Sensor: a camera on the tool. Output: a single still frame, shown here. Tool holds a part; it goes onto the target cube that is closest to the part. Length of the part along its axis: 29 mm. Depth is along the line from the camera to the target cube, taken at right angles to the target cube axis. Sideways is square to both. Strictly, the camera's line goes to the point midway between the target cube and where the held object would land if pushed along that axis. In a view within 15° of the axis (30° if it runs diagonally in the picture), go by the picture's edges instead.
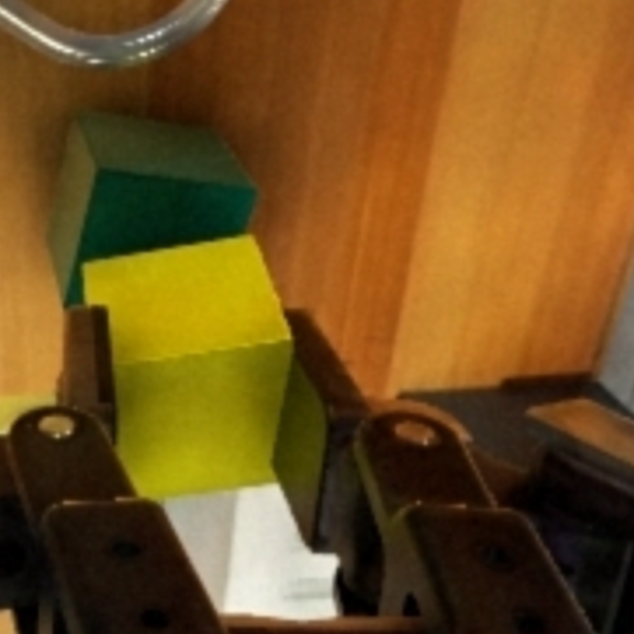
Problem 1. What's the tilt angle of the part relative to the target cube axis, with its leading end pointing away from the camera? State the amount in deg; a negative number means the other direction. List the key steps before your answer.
Leading end at x=175, y=315
20 mm back along its center line: x=192, y=388
If it were straight, that would be at x=204, y=382
The difference has a component of 2.2 px away from the camera
At about 4.98 px/mm, that's 2.2 / 4.98 = 0.4 mm
Its tail end leans asin(0.4 / 20) = 1° that way, so its leading end points toward the camera
Answer: -1
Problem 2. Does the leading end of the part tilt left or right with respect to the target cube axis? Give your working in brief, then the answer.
Leading end at x=175, y=315
20 mm back along its center line: x=192, y=388
If it were straight, that would be at x=204, y=382
The difference has a component of 13.2 px left
At about 6.34 px/mm, that's 13.2 / 6.34 = 2.1 mm
Its tail end leans asin(2.1 / 20) = 6° that way, so its leading end points right
Answer: right
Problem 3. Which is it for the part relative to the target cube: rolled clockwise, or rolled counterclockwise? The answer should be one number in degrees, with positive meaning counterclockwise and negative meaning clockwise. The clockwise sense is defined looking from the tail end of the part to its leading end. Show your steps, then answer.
Across its leading end, its midline runs from x=94, y=327 to x=258, y=302
Matched to the target cube, that would run from x=95, y=302 to x=255, y=327
So it's rolled about 22° counterclockwise
Answer: 22
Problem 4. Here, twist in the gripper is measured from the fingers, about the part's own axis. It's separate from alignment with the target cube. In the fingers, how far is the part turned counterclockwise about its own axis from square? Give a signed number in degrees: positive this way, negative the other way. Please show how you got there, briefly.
Across its leading end, its midline runs from x=94, y=327 to x=258, y=302
Square in the fingers, that would run from x=93, y=314 to x=258, y=315
So it's rolled about 12° counterclockwise
Answer: 12
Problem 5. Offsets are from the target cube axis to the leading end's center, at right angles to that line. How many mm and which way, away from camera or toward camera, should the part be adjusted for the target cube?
8.5 mm toward the camera.
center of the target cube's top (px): x=159, y=253
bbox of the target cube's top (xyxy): [61, 167, 261, 331]
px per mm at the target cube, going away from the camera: 4.8
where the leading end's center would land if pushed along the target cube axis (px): x=166, y=293
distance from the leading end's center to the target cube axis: 8.6 mm
